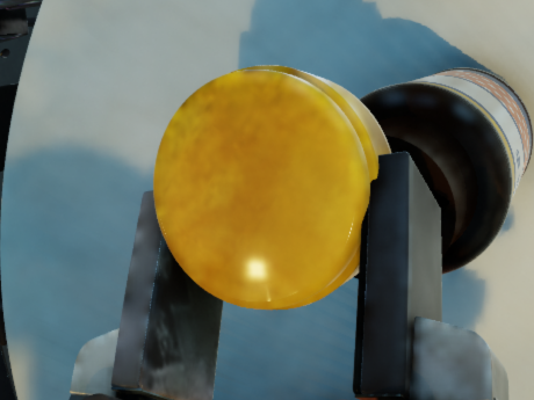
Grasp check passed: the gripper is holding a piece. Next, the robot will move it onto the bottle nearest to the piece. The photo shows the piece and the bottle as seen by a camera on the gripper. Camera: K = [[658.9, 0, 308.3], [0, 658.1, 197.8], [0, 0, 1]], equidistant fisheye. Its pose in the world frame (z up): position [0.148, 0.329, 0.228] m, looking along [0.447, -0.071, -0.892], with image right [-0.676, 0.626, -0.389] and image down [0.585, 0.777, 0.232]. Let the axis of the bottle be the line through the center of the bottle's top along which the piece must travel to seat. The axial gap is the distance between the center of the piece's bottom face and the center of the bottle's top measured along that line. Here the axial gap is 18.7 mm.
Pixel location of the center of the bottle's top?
(378, 212)
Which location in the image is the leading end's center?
(289, 185)
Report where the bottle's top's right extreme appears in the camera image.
(456, 220)
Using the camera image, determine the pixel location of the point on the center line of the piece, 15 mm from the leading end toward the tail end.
(246, 191)
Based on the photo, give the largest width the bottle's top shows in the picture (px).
156 px
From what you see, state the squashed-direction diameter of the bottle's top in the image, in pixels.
143 px
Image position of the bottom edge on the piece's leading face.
(282, 293)
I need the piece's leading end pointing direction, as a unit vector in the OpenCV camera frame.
[0.42, -0.08, 0.90]
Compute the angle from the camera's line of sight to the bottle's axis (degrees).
23°
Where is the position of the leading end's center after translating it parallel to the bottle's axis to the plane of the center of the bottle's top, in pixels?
(327, 165)
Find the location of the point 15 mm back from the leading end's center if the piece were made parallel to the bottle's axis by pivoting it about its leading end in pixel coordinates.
(249, 205)
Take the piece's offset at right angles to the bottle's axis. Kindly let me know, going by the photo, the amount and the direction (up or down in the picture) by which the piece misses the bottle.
Up, 9 mm
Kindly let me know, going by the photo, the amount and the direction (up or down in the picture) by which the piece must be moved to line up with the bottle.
Down, 9 mm
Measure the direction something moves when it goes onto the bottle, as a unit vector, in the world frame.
[0.00, 0.00, -1.00]
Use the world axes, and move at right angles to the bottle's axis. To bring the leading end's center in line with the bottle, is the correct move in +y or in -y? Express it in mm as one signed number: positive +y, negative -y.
14
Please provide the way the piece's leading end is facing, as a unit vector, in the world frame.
[0.07, 0.13, -0.99]
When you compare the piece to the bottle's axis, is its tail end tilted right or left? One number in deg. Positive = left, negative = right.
2
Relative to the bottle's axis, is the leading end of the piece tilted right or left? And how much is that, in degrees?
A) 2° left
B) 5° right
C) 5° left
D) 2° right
D
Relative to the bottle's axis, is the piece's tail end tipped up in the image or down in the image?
Up
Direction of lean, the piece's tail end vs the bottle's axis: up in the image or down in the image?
Up
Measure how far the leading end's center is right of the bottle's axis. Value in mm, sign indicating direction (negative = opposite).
-11
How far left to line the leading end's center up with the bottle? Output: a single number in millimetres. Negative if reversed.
-11
